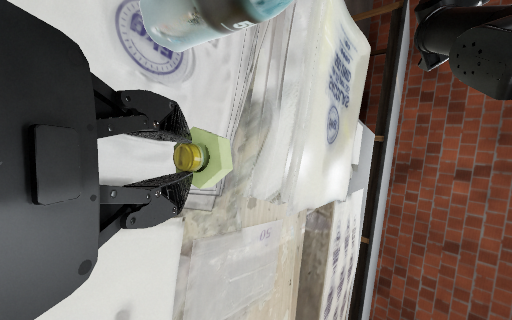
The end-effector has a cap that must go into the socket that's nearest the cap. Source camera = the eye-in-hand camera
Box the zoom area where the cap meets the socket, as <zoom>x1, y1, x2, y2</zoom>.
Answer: <zoom>140, 110, 240, 210</zoom>
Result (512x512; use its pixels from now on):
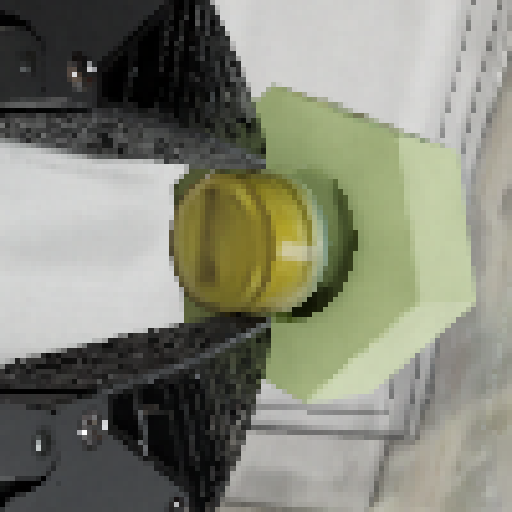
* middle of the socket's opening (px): (288, 241)
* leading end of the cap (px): (271, 242)
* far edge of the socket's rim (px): (223, 237)
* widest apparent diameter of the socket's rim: 160 px
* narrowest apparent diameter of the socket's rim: 133 px
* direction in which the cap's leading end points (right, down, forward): [0.42, -0.03, 0.91]
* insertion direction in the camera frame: [0.35, 0.03, 0.94]
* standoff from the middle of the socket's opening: 3 mm
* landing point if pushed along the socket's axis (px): (281, 243)

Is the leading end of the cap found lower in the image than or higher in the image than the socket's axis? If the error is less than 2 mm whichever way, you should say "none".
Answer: none

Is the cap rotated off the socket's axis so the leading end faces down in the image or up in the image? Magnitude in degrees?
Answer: up, 4°

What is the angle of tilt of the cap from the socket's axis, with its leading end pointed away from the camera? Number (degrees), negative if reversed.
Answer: -4
